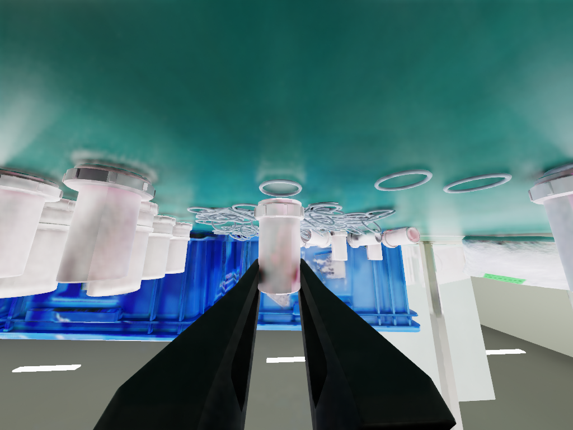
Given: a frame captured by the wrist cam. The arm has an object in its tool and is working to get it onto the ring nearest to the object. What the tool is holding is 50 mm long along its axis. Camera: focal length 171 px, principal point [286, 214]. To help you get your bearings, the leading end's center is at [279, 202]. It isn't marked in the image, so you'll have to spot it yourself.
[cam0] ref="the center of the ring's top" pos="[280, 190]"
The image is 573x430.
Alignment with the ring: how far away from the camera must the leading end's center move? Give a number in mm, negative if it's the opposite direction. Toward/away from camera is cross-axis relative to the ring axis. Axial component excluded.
-9.9
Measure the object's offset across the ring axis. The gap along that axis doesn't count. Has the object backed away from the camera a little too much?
Yes
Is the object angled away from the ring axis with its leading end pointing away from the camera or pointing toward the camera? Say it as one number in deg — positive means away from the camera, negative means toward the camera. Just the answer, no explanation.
-4
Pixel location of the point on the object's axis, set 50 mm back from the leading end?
[279, 287]
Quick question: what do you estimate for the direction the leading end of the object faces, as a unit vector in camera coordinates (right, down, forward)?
[0.00, -0.99, 0.13]
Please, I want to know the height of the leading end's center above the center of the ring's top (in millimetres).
4.6 mm
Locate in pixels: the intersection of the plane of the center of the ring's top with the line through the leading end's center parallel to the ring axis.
[280, 195]
